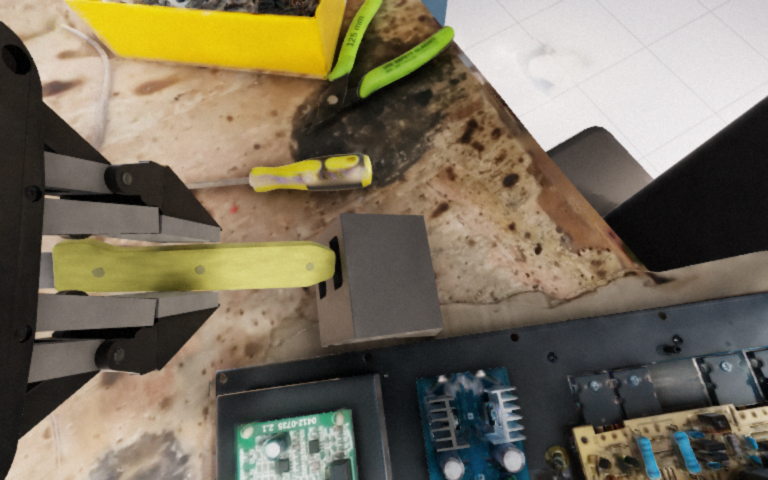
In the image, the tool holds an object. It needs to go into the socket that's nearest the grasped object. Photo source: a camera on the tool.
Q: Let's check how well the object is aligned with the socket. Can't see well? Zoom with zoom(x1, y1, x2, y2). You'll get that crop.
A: zoom(150, 180, 360, 390)
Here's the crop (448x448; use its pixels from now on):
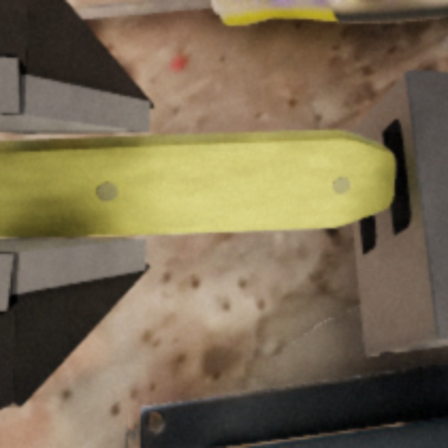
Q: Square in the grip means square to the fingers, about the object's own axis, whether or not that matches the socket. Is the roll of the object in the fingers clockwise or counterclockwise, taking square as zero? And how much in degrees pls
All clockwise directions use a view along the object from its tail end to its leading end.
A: 15° clockwise
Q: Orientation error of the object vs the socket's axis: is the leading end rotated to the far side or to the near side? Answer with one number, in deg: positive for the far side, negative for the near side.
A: -2
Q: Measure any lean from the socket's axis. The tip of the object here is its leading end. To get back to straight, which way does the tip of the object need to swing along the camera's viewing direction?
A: Away from the camera
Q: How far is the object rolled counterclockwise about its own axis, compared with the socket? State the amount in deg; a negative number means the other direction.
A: -29
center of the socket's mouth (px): (396, 176)
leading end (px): (391, 176)
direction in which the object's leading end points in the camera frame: [0.91, 0.00, 0.42]
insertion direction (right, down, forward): [0.89, -0.01, 0.45]
